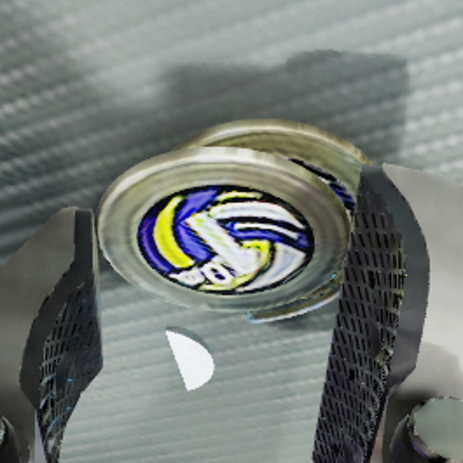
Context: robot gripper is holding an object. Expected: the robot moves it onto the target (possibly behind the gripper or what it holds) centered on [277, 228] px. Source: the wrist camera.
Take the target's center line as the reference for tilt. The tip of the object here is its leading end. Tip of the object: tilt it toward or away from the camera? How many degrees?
Away, 6°

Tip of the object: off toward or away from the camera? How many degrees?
Toward, 6°

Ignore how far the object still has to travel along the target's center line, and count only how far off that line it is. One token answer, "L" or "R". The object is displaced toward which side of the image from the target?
L

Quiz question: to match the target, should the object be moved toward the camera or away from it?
Away from it
